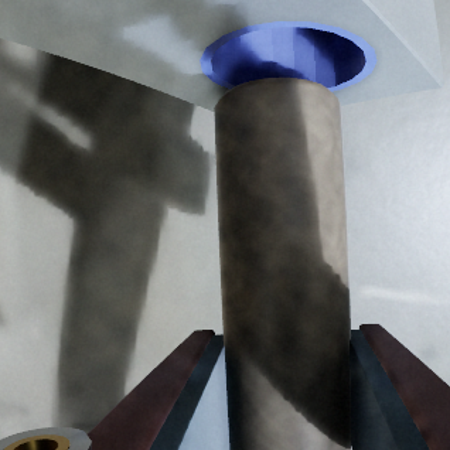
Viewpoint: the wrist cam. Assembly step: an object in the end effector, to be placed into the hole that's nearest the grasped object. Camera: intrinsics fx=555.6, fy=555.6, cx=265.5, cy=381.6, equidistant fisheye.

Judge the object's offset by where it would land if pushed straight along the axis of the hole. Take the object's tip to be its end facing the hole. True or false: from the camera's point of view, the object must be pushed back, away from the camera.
False
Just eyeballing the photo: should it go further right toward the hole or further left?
It should go further right.
